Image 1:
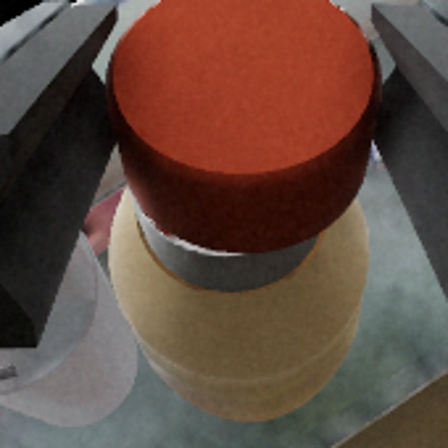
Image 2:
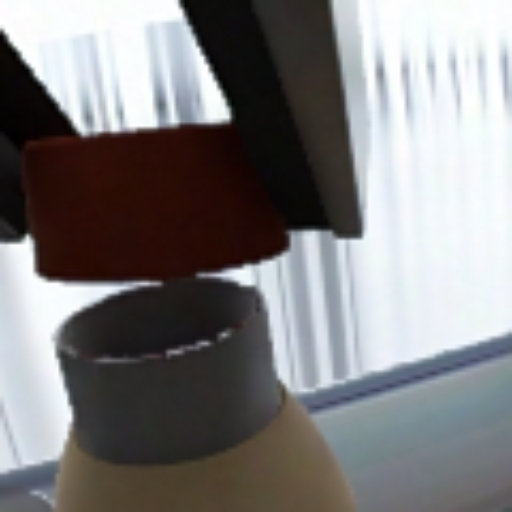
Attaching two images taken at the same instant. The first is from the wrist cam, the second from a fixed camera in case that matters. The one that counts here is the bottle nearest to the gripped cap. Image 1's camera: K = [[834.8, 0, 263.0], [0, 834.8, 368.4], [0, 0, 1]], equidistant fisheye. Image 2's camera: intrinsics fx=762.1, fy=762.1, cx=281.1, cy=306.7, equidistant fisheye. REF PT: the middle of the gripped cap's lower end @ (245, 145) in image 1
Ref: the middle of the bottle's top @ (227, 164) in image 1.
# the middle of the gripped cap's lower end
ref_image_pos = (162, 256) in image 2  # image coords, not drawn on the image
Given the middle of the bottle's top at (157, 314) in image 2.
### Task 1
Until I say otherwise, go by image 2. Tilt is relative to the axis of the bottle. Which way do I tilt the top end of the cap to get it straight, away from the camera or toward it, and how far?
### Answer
Toward the camera, 6.9 degrees

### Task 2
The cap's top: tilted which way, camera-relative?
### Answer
Away from the camera.

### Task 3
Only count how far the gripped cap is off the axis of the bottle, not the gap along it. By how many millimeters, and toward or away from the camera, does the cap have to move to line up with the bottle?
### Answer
2.9 mm away from the camera.

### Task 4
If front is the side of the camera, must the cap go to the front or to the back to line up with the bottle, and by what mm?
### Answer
To the back, 2.9 mm.

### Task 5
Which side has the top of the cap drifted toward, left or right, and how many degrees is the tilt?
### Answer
Right, 4.2°

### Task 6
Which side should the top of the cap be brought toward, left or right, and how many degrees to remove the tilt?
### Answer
Left, 4.2°

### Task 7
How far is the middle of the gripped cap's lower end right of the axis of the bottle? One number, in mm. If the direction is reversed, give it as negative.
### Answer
2.4

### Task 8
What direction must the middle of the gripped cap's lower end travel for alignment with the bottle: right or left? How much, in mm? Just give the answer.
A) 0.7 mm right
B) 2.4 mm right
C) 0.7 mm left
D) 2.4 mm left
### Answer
D
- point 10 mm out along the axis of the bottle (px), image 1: (224, 138)
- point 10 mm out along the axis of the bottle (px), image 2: (147, 257)
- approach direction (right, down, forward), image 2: [0.12, 0.92, 0.37]
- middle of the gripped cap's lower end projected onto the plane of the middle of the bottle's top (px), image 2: (173, 318)
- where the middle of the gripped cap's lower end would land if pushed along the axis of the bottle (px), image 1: (247, 172)

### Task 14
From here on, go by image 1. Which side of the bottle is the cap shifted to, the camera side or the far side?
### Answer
The camera side, 1.9 mm.

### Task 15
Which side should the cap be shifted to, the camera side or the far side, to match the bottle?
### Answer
The far side, 1.9 mm.
